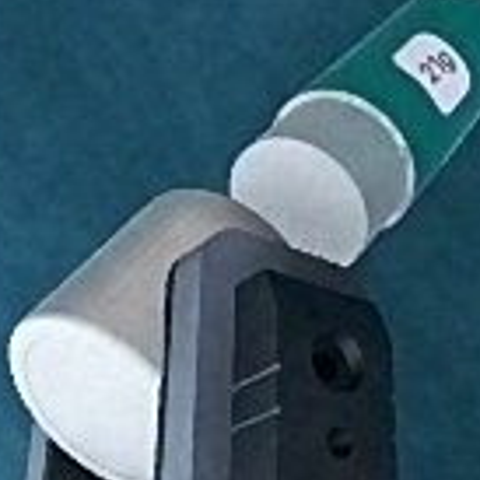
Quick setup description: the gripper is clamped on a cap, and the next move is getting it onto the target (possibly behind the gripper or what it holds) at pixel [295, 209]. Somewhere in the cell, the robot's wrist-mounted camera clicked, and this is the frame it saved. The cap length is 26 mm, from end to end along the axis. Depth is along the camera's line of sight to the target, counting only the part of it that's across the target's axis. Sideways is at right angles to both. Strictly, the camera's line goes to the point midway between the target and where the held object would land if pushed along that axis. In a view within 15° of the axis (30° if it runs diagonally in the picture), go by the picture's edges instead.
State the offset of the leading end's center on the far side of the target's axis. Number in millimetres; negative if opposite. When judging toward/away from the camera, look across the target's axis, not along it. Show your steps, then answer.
Leading end at x=221, y=275, target at x=295, y=209
Gap along the axis ≈ 21.4 mm
Pushed straight on, it lands at x=304, y=195
Its miss has a component of 15.4 px towards the camera
Scale that way ≈ 5.38 px/mm
Offset = 15.4 / 5.38 = 2.9 mm
Answer: -2.9
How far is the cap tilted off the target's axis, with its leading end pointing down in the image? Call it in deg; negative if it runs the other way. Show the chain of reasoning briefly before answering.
Leading end at x=221, y=275
20 mm back along its center line: x=129, y=377
If it were straight, that would be at x=124, y=369
The difference has a component of 9.9 px down in the image
At about 9.14 px/mm, that's 9.9 / 9.14 = 1.1 mm
Its back end leans asin(1.1 / 20) = 3° that way, so its leading end points up in the image
Answer: -3
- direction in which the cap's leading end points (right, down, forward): [0.50, -0.44, 0.75]
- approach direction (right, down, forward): [0.53, -0.38, 0.76]
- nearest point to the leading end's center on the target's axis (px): x=213, y=289
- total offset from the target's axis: 2.9 mm
